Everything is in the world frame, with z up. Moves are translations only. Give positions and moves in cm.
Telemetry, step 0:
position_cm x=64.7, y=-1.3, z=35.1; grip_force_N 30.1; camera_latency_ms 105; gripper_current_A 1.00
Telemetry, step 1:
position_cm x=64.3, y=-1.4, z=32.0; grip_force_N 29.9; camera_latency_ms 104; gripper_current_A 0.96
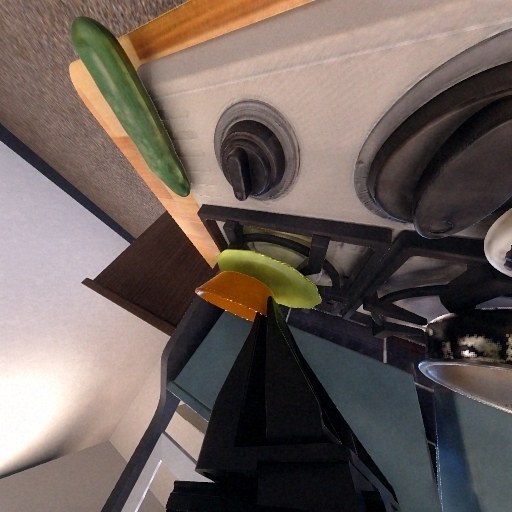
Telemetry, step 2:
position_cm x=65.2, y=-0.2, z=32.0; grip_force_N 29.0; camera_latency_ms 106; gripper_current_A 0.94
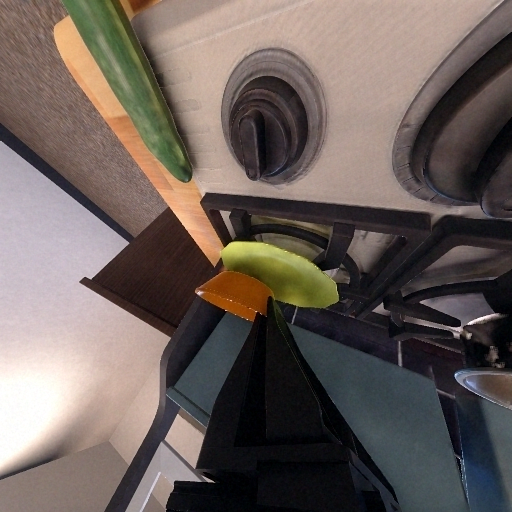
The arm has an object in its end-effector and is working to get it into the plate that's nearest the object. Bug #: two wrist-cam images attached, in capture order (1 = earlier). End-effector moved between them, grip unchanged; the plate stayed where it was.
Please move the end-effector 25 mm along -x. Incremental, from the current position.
x=-2.5, y=0.0, z=0.0

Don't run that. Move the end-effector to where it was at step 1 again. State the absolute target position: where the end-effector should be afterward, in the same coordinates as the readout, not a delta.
x=64.3, y=-1.4, z=32.0

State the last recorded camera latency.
106 ms
